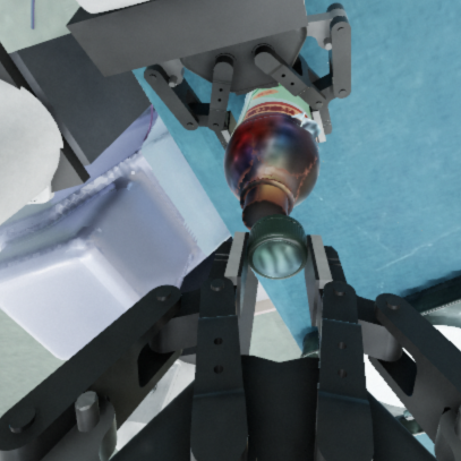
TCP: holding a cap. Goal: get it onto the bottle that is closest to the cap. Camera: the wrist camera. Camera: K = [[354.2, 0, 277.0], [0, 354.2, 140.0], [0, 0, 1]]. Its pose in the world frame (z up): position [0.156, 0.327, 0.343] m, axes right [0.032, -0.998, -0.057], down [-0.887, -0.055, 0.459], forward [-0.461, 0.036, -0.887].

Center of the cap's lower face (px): x=277, y=236
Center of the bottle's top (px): x=264, y=218
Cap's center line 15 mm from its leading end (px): x=277, y=258
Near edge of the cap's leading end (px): x=280, y=213
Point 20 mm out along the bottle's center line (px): x=261, y=244
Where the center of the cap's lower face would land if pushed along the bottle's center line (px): x=279, y=215
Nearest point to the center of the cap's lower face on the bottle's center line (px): x=261, y=239
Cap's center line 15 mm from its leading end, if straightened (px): x=275, y=258

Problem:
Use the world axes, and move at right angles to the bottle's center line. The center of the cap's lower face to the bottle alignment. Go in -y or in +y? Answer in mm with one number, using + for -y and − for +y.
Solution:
-8.0

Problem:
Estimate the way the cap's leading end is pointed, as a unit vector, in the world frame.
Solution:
[-0.02, 0.05, -1.00]

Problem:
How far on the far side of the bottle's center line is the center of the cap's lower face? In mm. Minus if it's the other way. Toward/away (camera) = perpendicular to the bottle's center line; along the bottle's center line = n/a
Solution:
-2.9

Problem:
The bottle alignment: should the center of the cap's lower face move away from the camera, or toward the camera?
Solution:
Away

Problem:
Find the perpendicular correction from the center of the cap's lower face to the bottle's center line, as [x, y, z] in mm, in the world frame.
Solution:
[-2.5, 8.0, 0.0]

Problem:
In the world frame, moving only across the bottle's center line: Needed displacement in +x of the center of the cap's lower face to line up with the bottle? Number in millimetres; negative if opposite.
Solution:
-2.5

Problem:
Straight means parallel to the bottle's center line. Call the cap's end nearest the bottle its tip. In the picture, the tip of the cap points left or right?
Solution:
left
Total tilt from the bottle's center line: 3.3°
